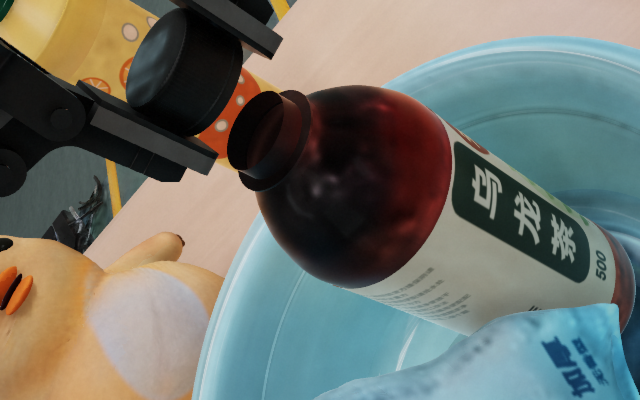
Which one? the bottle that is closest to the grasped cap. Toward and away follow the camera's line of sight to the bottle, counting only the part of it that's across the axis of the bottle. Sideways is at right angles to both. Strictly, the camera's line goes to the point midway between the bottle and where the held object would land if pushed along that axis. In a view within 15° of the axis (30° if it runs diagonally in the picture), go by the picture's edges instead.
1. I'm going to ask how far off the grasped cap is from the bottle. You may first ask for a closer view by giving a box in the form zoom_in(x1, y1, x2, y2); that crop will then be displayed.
zoom_in(140, 0, 430, 290)
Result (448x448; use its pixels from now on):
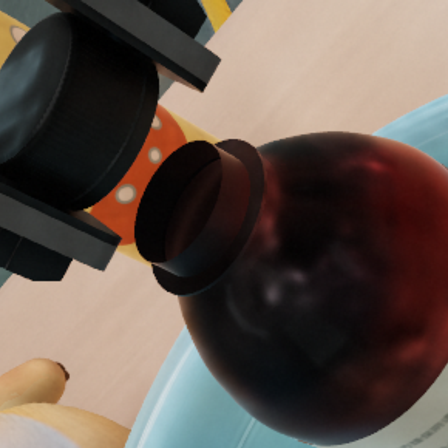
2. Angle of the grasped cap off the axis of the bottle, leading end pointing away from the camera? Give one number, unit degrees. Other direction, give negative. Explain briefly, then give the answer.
Leading end at [105, 133]
10 mm back along its center line: [59, 107]
If it were straight, that would be at [59, 108]
The difference has a component of 0.7 px away from the camera
At about 2.46 px/mm, that's 0.7 / 2.46 = 0.3 mm
Its back end leans asin(0.3 / 10) = 2° that way, so its leading end points towards the camera
=> -2
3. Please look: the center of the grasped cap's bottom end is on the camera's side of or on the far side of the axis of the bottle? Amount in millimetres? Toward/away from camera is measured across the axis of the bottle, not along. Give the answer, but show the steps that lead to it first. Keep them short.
Leading end at [105, 133], bottle at [204, 215]
Gap along the axis ≈ 23.8 mm
Pushed straight on, it lands at [204, 186]
Its miss has a component of 13.0 px away from the camera
Scale that way ≈ 2.85 px/mm
Offset = 13.0 / 2.85 = 4.6 mm
=> far side, 4.6 mm
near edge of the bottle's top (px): [247, 239]
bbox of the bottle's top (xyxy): [149, 138, 263, 295]
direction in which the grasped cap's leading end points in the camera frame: [0.72, 0.36, 0.60]
